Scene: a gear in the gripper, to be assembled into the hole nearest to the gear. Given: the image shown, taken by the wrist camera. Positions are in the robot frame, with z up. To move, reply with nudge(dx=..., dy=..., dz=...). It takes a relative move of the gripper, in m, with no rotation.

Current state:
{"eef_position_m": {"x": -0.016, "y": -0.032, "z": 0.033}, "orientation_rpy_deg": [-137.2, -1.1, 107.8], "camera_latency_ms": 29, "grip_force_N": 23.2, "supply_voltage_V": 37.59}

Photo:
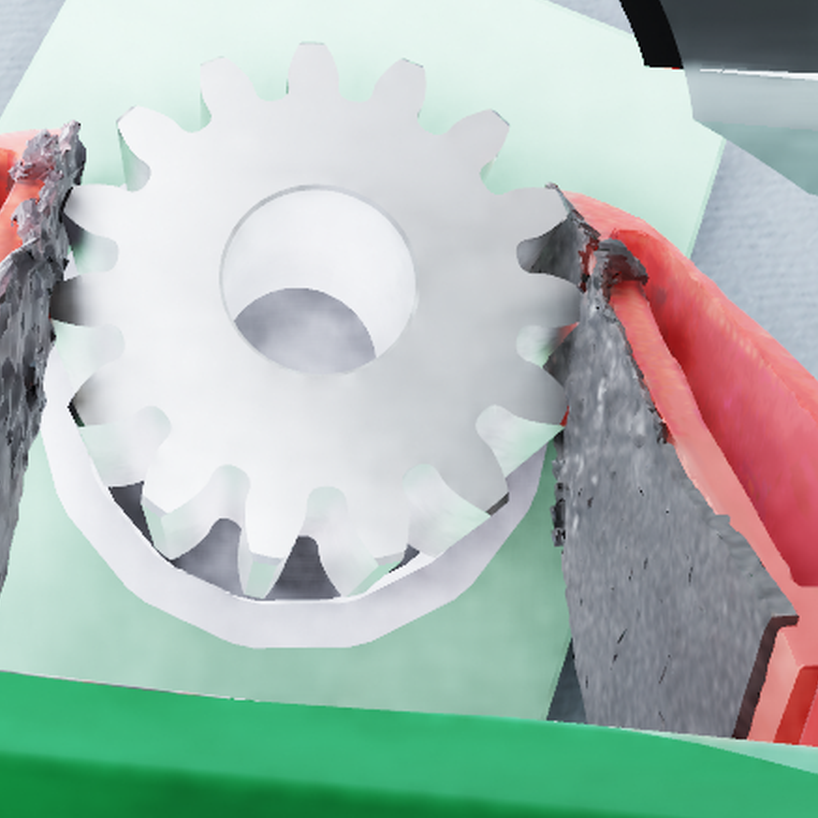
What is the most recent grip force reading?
23.2 N
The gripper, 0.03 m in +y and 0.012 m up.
nudge(dx=0.000, dy=0.030, dz=0.012)
